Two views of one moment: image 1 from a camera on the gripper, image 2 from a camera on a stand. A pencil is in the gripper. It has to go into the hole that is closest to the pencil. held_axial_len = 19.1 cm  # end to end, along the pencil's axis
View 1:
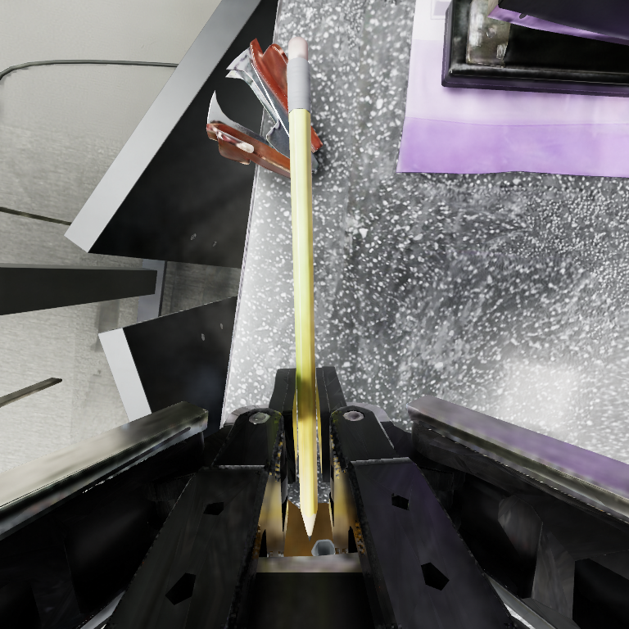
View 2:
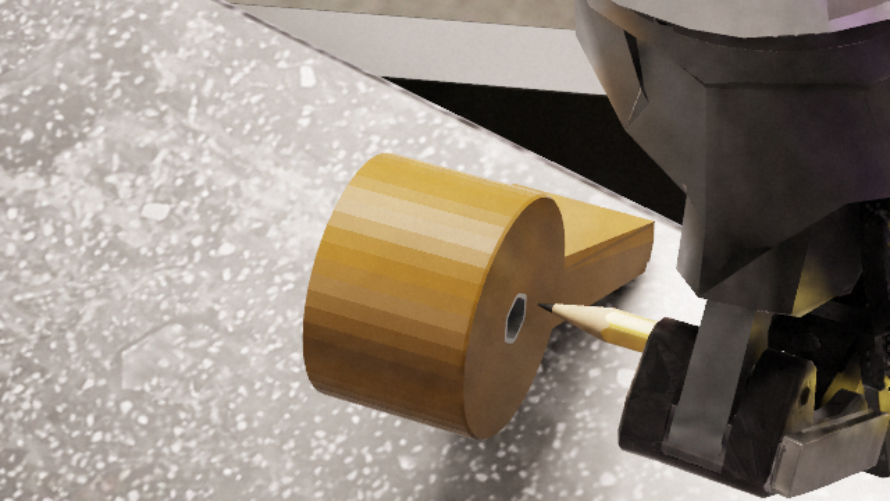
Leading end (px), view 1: (309, 540)
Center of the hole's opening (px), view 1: (324, 551)
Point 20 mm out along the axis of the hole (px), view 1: (322, 509)
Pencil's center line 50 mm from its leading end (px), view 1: (307, 435)
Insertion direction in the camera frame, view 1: [0.04, 0.99, 0.14]
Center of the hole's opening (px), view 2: (515, 318)
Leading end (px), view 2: (537, 304)
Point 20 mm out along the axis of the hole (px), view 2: (609, 345)
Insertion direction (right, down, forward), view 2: [-0.91, -0.25, 0.34]
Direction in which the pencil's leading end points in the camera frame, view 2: [-0.90, -0.26, 0.35]
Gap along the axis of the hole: 1.8 mm
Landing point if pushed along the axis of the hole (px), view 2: (529, 301)
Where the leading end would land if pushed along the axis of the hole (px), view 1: (310, 544)
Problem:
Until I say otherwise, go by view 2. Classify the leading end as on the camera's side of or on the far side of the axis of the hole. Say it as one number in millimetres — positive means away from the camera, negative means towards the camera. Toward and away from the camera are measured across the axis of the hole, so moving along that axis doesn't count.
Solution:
5.7
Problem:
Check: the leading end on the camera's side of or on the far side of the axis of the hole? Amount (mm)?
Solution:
Far side, 5.7 mm
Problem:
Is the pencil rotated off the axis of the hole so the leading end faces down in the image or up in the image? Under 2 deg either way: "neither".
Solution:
neither
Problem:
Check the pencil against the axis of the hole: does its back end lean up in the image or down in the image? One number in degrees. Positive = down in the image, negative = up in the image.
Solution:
1
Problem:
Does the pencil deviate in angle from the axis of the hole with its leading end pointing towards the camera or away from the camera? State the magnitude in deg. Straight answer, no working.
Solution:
Away, 1 deg
